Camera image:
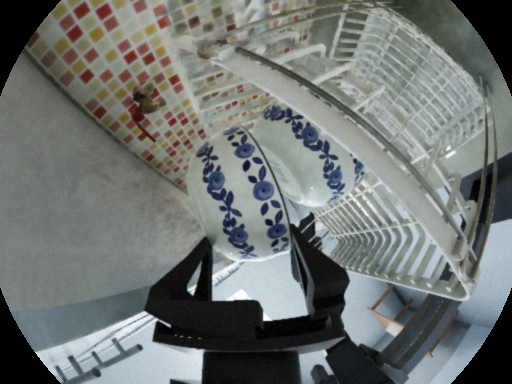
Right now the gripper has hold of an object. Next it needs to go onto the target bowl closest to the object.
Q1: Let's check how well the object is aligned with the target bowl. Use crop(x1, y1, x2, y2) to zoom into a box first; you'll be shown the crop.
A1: crop(150, 100, 350, 300)
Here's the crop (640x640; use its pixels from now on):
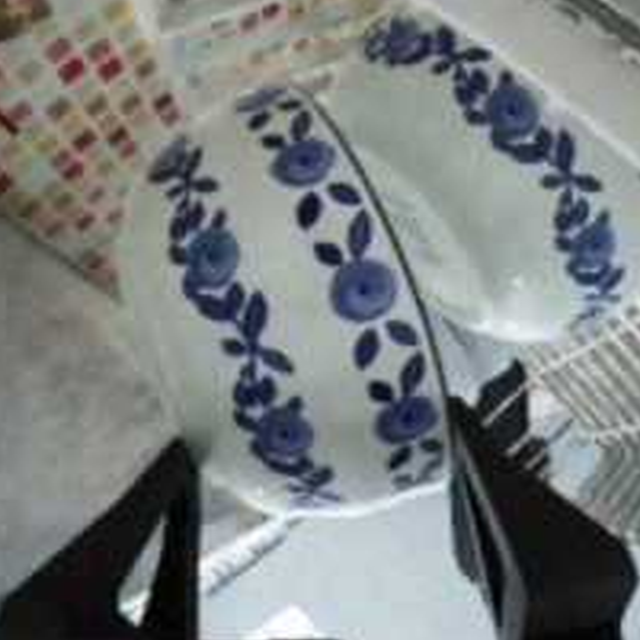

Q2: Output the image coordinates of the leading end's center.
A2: (347, 287)

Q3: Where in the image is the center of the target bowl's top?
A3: (405, 238)

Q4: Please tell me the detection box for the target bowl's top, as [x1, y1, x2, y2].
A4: [326, 135, 493, 334]

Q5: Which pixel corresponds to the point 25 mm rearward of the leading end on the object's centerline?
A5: (282, 314)

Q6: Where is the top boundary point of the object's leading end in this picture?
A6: (268, 99)

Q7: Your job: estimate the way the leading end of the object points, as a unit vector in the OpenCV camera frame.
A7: [0.91, -0.37, 0.18]

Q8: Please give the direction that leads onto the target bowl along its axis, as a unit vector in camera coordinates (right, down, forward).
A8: [0.77, -0.63, 0.14]

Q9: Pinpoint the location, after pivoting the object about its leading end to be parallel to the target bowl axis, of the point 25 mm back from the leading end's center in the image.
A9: (293, 332)

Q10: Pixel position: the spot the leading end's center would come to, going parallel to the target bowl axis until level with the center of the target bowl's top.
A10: (406, 239)

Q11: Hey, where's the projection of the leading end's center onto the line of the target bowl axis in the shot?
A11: (346, 286)

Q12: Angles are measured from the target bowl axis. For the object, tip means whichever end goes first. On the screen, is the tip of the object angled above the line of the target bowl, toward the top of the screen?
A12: No

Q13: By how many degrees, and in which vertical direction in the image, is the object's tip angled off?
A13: 17° down

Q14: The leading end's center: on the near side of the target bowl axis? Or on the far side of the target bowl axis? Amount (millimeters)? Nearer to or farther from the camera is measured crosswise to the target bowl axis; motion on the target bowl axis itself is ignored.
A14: Unclear from this view: somewhere between 4 mm to the near side and 14 mm to the far side. A closer look or another angle would help.

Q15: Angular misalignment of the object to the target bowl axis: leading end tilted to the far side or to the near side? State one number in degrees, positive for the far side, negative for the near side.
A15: 3
